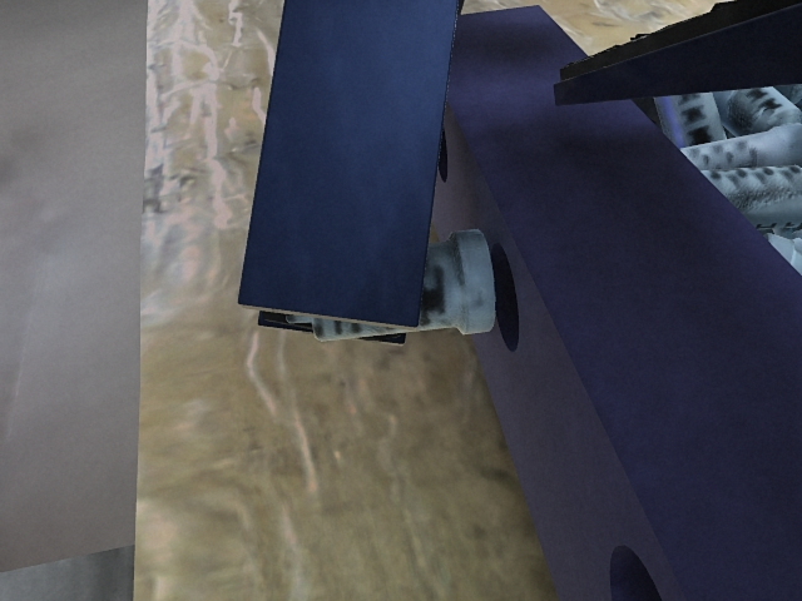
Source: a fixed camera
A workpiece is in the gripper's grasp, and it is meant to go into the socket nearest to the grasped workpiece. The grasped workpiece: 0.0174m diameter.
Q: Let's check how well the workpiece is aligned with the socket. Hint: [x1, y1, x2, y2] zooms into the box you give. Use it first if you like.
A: [360, 150, 590, 380]
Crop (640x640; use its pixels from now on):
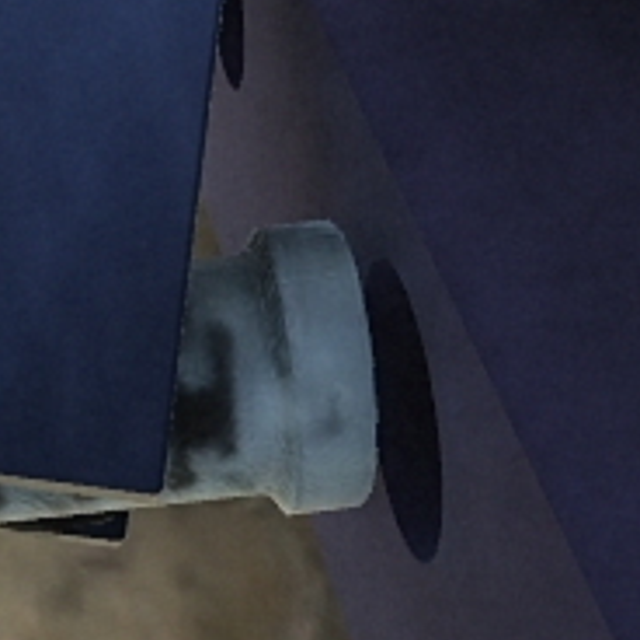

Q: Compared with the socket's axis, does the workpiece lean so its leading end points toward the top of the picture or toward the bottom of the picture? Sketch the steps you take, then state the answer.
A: Leading end at (347, 362)
10 mm back along its center line: (185, 381)
If it were straight, that would be at (186, 386)
The difference has a component of 5.3 px toward the top of the picture
At about 16.53 px/mm, that's 5.3 / 16.53 = 0.3 mm
Its back end leans asin(0.3 / 10) = 2° that way, so its leading end points toward the bottom of the picture
=> Down

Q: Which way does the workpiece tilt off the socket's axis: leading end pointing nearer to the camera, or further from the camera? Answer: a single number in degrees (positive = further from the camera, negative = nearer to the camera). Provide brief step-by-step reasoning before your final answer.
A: If it were straight, the workpiece would be seen about 79° from end-on
It's seen about 80° from end-on
Its back end leans 80 - 79 = 1° further from the camera, so its leading end points nearer to the camera
=> -1

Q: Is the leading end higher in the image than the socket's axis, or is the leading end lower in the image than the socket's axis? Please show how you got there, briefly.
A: Leading end at (347, 362), socket at (400, 410)
Gap along the axis ≈ 2.7 mm
Pushed straight in, it lands at (390, 355)
Its miss has a component of 55.3 px toward the top of the picture
Scale that way ≈ 16.45 px/mm
Offset = 55.3 / 16.45 = 3.4 mm
=> Higher
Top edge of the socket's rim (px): (377, 256)
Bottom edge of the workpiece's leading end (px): (363, 505)
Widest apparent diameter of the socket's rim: 311 px
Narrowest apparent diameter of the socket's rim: 65 px
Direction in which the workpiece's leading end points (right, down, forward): [0.99, -0.12, 0.06]
